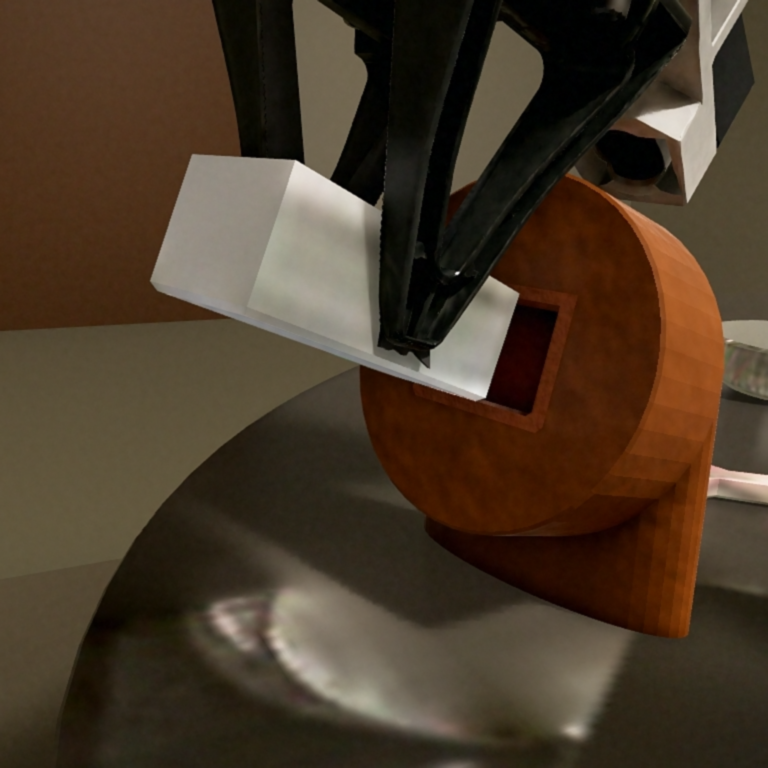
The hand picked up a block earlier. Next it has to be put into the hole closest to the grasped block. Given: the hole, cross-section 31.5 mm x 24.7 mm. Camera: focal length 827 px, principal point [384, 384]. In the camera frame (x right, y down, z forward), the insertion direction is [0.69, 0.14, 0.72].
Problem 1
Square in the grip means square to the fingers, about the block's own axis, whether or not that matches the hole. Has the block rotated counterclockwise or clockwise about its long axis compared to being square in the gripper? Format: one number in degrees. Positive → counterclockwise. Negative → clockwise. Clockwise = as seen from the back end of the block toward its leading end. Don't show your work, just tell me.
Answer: 1
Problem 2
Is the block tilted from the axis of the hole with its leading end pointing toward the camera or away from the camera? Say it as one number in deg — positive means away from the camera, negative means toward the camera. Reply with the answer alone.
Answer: 1
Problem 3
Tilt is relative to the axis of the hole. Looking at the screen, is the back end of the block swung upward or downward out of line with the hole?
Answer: upward
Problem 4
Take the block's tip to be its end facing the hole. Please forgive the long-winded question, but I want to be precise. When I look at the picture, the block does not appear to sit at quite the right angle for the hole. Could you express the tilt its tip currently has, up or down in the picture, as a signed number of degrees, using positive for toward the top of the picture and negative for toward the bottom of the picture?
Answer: -5°
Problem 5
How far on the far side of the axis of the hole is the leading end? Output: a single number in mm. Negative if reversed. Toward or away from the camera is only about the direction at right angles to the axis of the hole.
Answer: 3.6
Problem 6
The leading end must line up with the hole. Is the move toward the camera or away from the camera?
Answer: toward
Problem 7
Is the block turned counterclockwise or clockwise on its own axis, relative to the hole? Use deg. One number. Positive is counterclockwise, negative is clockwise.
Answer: 0
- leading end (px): [446, 335]
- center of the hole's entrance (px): [488, 348]
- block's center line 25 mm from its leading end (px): [372, 302]
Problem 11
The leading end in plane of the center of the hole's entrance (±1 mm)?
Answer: no
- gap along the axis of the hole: 10.7 mm
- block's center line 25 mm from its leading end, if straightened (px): [367, 313]
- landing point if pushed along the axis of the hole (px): [476, 343]
